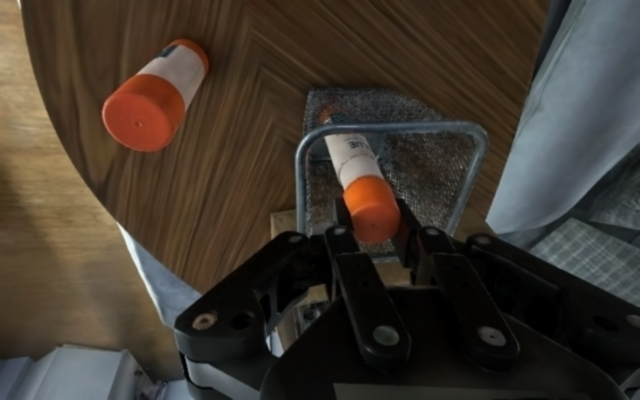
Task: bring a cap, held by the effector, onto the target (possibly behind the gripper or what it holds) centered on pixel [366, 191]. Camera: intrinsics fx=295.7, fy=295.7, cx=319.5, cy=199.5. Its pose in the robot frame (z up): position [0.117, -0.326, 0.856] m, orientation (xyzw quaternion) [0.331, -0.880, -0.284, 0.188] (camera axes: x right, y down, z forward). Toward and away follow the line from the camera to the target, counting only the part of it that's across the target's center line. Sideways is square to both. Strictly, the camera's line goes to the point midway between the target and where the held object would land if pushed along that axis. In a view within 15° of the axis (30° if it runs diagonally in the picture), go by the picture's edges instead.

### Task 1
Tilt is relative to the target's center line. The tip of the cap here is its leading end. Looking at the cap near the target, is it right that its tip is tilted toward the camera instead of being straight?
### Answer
No
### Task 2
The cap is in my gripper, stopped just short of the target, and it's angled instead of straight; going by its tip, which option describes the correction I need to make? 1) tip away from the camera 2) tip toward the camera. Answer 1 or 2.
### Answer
2
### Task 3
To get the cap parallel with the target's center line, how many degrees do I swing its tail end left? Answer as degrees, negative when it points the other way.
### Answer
-5
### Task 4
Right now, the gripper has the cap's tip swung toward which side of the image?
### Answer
Right
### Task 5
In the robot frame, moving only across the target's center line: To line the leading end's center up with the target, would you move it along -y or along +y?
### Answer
-y
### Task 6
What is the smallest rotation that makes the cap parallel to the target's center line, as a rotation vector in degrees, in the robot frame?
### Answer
[2, -7, 0]
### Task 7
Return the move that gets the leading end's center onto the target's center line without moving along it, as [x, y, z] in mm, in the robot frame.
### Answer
[-0.1, -1.1, 0.0]
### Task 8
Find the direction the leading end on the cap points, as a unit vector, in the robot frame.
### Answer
[-0.13, -0.04, -0.99]
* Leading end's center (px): (367, 196)
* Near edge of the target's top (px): (360, 176)
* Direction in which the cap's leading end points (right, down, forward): [-0.02, -0.58, 0.81]
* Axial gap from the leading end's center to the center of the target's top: 4 mm
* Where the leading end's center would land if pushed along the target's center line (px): (365, 192)
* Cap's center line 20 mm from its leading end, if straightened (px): (377, 220)
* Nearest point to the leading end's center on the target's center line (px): (368, 195)
